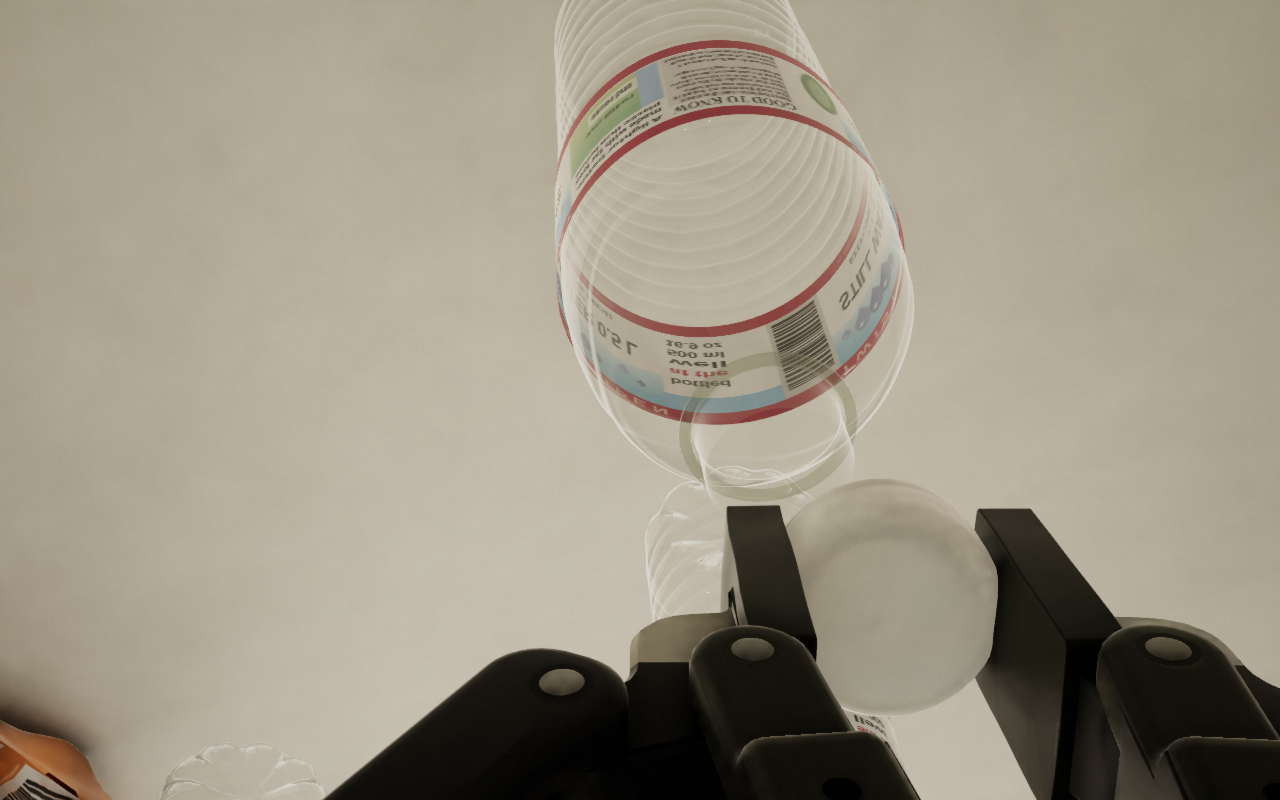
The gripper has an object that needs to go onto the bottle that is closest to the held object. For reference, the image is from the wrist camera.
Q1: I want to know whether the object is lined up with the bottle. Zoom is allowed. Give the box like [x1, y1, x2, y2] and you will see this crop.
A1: [550, 150, 1090, 690]
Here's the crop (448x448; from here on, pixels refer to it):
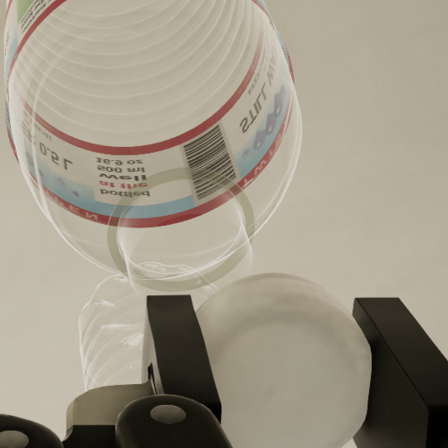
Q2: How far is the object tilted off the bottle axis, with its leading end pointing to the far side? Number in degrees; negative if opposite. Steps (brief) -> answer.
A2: If it were straight, the object would be seen about 44° from end-on
It's seen about 24° from end-on
Its tail end leans 44 - 24 = 20° to the near side, so its leading end points to the far side
Final answer: 20
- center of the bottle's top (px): [190, 265]
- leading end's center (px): [269, 358]
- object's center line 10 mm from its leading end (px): [282, 384]
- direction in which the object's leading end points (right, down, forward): [-0.01, -0.24, 0.97]
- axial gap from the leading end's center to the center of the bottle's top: 28.0 mm
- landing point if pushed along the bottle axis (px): [232, 252]
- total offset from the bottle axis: 7.7 mm
